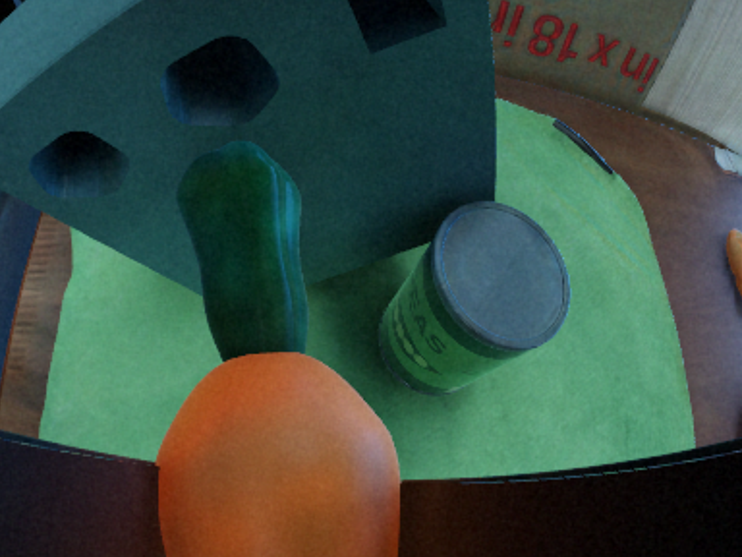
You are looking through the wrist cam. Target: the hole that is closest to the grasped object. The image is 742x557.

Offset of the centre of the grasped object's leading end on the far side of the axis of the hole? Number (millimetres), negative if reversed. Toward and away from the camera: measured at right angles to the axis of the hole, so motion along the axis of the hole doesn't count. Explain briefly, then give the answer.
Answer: Leading end at [231, 160], hole at [220, 86]
Gap along the axis ≈ 16.9 mm
Pushed straight in, it lands at [216, 88]
Its miss has a component of 0.8 px away from the camera
Scale that way ≈ 4.28 px/mm
Offset = 0.8 / 4.28 = 0.2 mm
So: 0.2
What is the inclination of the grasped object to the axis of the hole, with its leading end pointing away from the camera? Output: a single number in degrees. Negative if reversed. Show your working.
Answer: Leading end at [231, 160]
50 mm back along its center line: [283, 520]
If it were straight, that would be at [296, 522]
The difference has a component of 3.0 px away from the camera
At about 0.91 px/mm, that's 3.0 / 0.91 = 3.3 mm
Its tail end leans asin(3.3 / 50) = 4° that way, so its leading end points towards the camera
So: -4
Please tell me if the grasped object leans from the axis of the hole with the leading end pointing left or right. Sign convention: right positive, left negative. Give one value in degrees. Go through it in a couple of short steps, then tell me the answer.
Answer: Leading end at [231, 160]
50 mm back along its center line: [283, 520]
If it were straight, that would be at [296, 522]
The difference has a component of 13.4 px left
At about 8.67 px/mm, that's 13.4 / 8.67 = 1.5 mm
Its tail end leans asin(1.5 / 50) = 2° that way, so its leading end points right
So: 2
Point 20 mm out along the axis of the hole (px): [239, 174]
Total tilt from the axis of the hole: 4°
